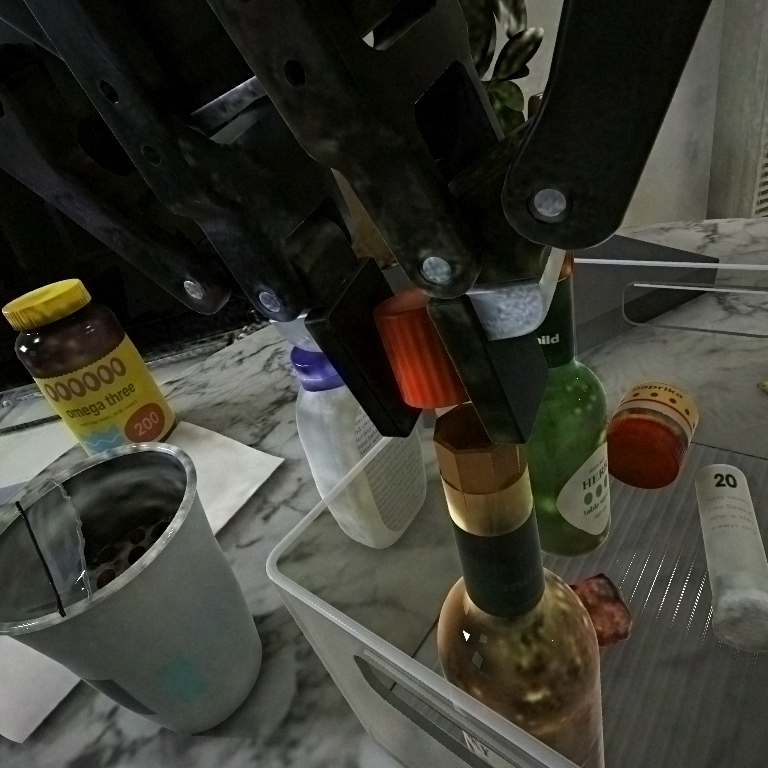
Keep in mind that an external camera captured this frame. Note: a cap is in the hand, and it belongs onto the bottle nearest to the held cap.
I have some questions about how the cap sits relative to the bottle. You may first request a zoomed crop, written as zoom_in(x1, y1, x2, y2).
zoom_in(330, 230, 590, 490)
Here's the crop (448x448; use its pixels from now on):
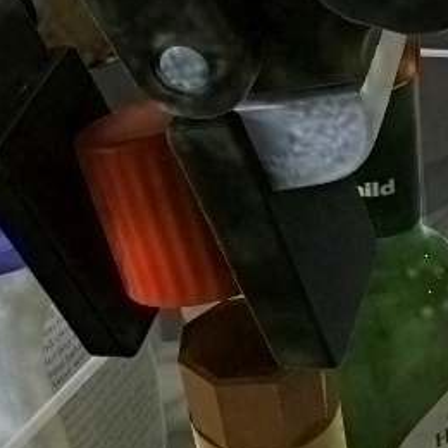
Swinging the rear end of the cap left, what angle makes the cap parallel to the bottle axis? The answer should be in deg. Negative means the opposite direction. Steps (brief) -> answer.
Lower end at (210, 267)
20 mm back along its center line: (168, 118)
If it were straight, that would be at (181, 127)
The difference has a component of 11.3 px left
At about 8.53 px/mm, that's 11.3 / 8.53 = 1.3 mm
Its rear end leans asin(1.3 / 20) = 4° that way, so its lower end points right
Final answer: -4
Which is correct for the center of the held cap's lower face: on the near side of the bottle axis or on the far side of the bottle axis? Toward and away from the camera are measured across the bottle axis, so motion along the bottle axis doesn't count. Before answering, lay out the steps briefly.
Lower end at (210, 267), bottle at (247, 338)
Gap along the axis ≈ 9.3 mm
Pushed straight on, it lands at (222, 324)
Its miss has a component of 18.4 px to the far side
Scale that way ≈ 4.77 px/mm
Offset = 18.4 / 4.77 = 3.9 mm
Final answer: Far side
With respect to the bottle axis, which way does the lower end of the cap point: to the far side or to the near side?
Near side
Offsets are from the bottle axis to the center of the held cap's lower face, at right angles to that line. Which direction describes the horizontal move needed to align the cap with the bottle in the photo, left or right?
Right
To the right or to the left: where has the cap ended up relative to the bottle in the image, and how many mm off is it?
To the left, 2.9 mm
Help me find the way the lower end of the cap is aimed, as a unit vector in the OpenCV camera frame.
[0.29, 0.90, 0.32]
